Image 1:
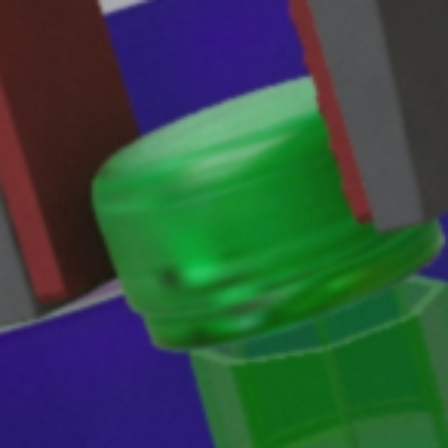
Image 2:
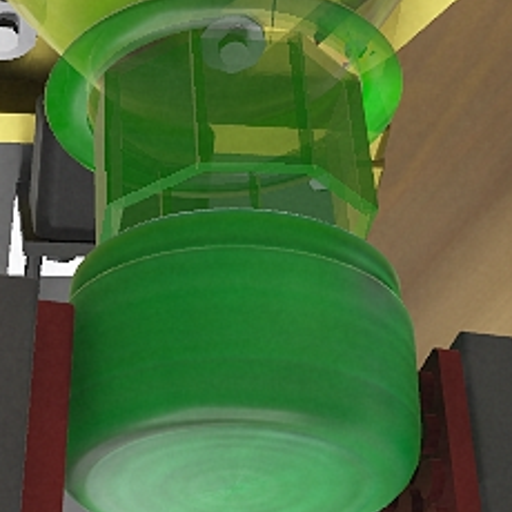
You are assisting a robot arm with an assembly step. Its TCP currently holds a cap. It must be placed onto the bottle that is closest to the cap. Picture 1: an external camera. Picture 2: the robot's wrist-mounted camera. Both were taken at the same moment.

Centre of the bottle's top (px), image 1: x=318, y=317
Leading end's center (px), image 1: x=299, y=293
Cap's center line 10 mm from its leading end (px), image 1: x=262, y=190
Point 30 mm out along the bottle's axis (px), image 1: x=233, y=5
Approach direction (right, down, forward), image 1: [0.27, 0.94, 0.22]
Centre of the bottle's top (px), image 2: x=236, y=236
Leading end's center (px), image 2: x=235, y=293
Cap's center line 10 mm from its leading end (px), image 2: x=234, y=403
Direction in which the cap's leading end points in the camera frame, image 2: [-0.01, -0.78, 0.63]
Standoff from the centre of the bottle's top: 3.5 mm
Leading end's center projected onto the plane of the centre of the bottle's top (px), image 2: x=232, y=257
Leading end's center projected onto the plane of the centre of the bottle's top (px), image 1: x=309, y=329
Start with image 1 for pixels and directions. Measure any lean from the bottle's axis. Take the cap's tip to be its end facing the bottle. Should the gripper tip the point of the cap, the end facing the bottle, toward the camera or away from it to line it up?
Away from it
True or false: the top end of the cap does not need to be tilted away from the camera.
True
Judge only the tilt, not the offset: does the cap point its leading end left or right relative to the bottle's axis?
Right
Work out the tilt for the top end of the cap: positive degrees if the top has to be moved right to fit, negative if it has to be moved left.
+4°
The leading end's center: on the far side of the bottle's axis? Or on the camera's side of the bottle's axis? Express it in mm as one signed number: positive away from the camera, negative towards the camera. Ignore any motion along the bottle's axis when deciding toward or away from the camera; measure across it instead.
-3.4
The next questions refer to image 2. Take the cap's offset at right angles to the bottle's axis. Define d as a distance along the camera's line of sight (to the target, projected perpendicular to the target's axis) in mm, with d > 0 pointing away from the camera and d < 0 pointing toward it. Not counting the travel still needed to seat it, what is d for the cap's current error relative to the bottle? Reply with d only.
3.5
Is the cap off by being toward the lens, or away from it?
Away from the lens, 3.5 mm.
